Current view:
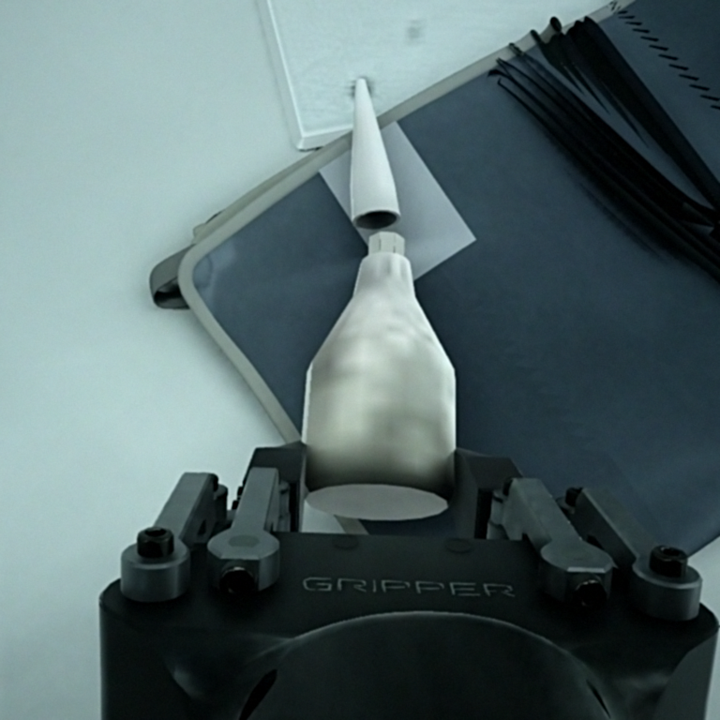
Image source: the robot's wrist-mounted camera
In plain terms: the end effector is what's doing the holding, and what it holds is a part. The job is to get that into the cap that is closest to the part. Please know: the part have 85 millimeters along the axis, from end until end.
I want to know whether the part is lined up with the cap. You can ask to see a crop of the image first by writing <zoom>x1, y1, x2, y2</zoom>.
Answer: <zoom>280, 160, 500, 380</zoom>
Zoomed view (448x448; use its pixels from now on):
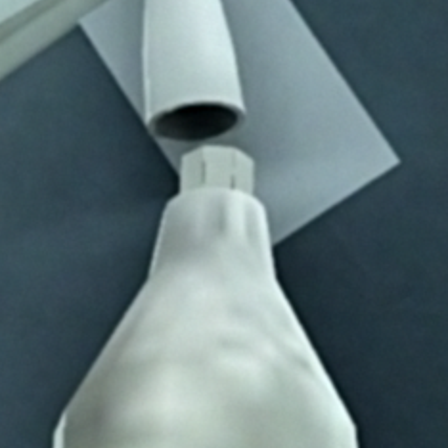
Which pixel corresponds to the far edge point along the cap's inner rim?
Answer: [198, 140]
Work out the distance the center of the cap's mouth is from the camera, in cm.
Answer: 25.7 cm
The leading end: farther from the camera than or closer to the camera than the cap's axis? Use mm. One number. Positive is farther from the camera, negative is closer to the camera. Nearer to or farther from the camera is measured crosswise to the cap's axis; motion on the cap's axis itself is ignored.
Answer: 0.7
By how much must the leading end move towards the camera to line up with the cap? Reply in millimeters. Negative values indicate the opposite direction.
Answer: 0.7
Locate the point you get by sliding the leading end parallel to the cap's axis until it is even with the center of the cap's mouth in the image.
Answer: [211, 122]
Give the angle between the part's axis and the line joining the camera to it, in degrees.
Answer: 57°
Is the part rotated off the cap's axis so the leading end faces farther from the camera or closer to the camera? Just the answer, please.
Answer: farther
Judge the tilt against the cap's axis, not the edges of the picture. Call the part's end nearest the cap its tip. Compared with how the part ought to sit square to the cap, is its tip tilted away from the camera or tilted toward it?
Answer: Away from the camera
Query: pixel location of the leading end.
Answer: [216, 166]
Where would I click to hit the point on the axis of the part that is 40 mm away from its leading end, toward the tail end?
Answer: [208, 397]
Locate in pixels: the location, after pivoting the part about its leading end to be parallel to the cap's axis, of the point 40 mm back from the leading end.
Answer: [245, 412]
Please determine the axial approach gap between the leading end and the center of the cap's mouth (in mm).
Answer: 7.4 mm
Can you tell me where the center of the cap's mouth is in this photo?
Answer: [196, 122]
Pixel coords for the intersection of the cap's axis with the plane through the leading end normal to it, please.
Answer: [201, 166]
